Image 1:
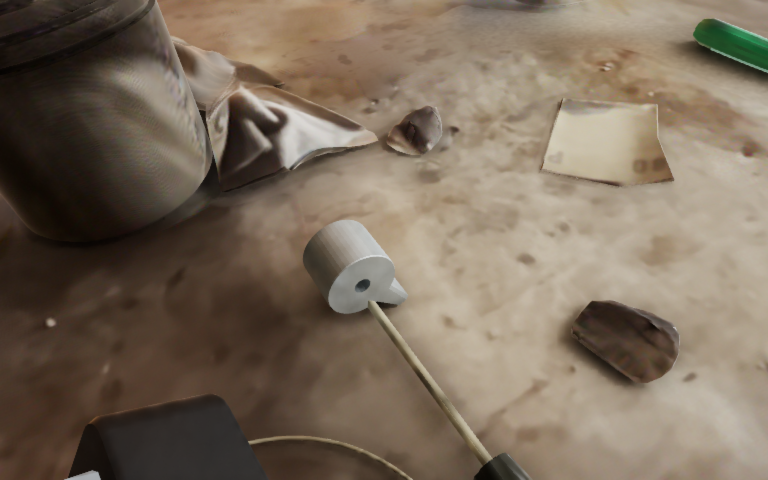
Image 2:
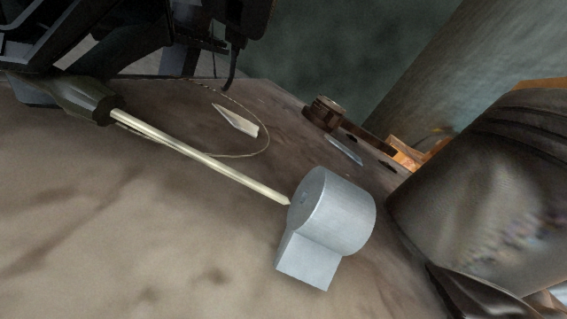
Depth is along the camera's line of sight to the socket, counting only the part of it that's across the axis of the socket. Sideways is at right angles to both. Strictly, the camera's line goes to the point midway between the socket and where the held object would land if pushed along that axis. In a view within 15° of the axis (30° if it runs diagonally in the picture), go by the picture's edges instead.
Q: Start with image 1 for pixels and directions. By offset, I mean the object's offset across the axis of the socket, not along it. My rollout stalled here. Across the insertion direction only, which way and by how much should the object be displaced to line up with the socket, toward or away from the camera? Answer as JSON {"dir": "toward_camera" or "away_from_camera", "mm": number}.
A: {"dir": "toward_camera", "mm": 6.5}
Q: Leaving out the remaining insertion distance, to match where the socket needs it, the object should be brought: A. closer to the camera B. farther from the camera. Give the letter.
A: A
